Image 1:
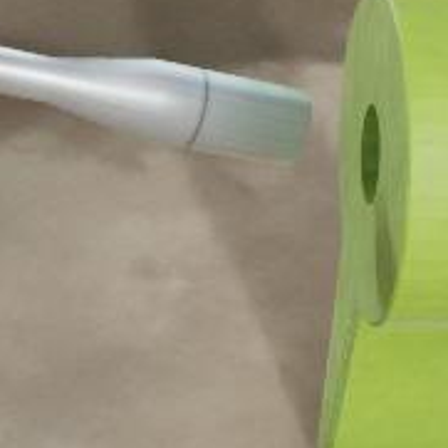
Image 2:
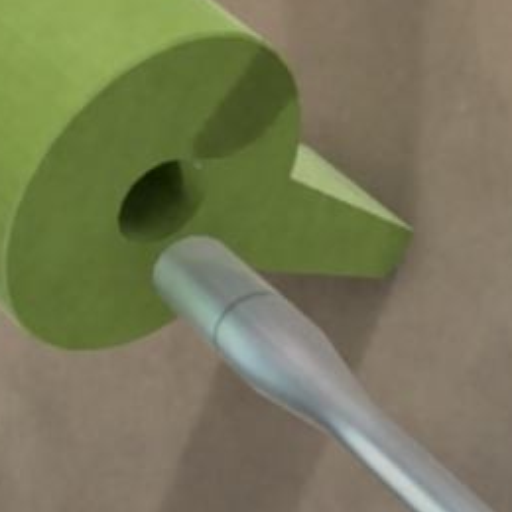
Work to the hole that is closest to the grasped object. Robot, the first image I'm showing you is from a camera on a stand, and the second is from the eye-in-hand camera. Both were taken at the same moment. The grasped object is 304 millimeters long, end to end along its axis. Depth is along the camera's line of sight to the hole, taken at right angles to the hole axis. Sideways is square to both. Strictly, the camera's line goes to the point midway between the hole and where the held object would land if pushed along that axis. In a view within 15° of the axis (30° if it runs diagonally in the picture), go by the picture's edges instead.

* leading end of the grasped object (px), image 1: (295, 128)
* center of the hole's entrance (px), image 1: (370, 154)
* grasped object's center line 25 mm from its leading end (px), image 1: (170, 106)
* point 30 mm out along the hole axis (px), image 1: (209, 153)
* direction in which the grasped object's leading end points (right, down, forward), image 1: [0.90, 0.15, 0.40]
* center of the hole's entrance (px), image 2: (163, 202)
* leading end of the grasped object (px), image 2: (192, 271)
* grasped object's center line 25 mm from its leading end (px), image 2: (272, 343)
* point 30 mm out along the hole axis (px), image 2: (279, 303)
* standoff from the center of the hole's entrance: 13.6 mm
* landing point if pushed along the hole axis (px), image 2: (141, 226)
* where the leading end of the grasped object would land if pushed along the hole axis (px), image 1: (367, 129)
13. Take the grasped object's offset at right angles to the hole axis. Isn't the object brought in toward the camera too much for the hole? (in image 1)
No
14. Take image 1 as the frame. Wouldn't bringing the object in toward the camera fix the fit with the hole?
Yes
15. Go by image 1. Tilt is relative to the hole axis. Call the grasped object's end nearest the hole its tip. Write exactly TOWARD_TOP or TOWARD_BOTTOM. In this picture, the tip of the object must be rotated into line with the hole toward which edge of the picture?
TOWARD_TOP
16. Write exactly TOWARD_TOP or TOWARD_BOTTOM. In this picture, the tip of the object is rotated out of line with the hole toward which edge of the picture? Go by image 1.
TOWARD_BOTTOM
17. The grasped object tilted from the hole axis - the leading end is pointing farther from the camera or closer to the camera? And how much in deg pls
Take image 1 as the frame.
13.8° farther
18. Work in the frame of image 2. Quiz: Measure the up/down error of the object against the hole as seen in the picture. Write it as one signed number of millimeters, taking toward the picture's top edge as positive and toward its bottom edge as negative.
-5.5 mm
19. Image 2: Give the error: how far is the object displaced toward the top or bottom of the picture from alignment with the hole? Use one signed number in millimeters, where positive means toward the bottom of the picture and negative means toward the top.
+5.5 mm
